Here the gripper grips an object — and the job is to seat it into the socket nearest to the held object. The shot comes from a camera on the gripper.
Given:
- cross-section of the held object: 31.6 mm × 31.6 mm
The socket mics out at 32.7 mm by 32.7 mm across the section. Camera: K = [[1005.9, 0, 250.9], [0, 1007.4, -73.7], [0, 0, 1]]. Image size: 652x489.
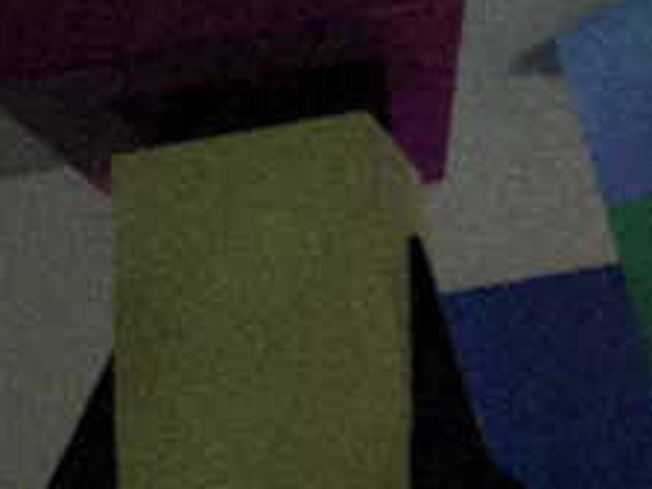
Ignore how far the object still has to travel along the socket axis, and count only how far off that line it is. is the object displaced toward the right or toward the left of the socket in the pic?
toward the right

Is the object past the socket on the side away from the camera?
Yes

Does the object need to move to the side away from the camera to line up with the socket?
No

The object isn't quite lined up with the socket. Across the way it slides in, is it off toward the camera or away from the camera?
away

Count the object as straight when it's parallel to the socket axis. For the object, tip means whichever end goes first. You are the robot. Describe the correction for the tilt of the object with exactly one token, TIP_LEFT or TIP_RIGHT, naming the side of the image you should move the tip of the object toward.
TIP_LEFT
